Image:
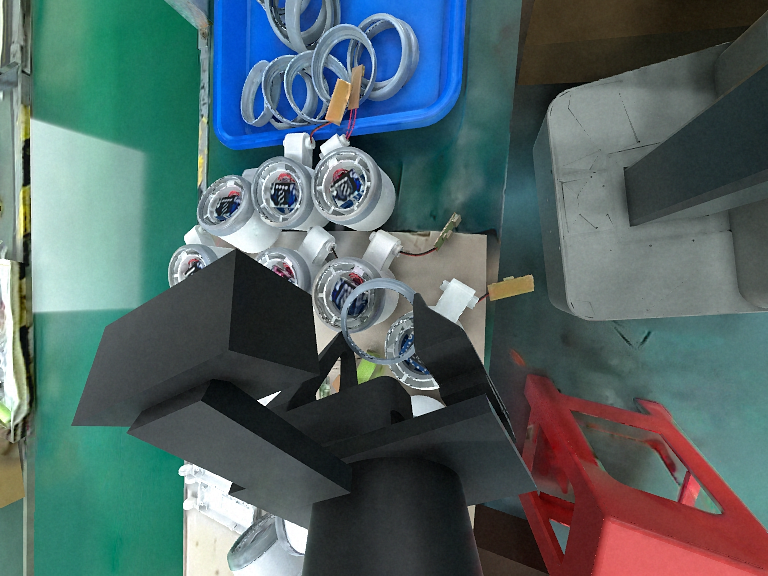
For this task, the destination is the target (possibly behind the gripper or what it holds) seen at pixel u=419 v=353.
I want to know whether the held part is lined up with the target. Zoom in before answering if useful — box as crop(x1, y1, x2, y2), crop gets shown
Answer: crop(280, 210, 500, 430)
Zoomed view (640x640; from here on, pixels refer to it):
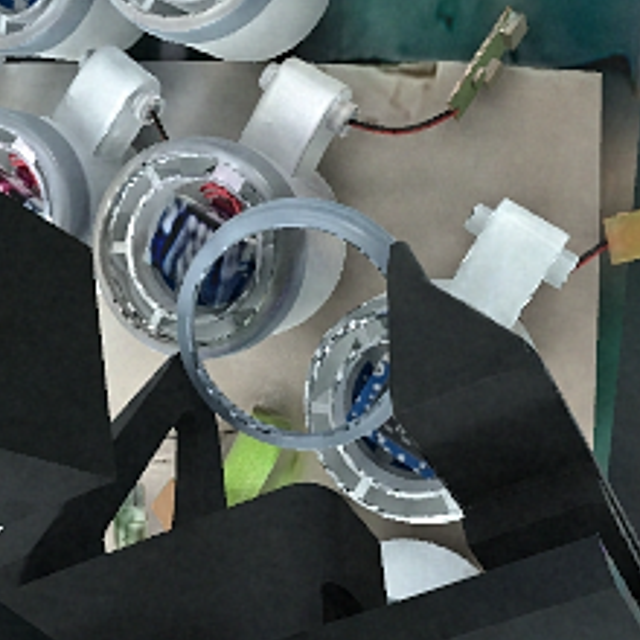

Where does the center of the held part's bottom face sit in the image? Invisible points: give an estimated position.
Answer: (303, 320)

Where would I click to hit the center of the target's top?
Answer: (406, 417)

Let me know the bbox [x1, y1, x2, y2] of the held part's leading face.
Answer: [184, 197, 428, 437]

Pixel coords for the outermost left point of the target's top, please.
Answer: (305, 408)

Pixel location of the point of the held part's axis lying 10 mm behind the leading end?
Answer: (295, 332)

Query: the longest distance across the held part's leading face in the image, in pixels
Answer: 249 px

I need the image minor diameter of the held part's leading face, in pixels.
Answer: 234 px

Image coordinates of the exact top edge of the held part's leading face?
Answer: (300, 197)

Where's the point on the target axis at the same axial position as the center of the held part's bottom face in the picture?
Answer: (399, 425)

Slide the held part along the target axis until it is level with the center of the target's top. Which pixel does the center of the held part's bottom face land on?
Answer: (314, 316)

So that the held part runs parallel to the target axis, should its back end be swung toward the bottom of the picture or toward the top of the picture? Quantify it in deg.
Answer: up, 7.2°

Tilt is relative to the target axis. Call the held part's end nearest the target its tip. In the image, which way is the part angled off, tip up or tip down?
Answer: Tip up

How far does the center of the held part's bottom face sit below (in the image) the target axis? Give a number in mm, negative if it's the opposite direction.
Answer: -23.4

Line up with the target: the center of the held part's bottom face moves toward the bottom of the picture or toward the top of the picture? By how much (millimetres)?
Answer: down, 23.4 mm

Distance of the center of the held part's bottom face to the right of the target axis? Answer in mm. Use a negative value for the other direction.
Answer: -23.6

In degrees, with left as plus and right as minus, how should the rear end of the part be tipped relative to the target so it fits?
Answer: +8.5°

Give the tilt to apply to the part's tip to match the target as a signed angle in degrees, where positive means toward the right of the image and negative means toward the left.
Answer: +8.5°
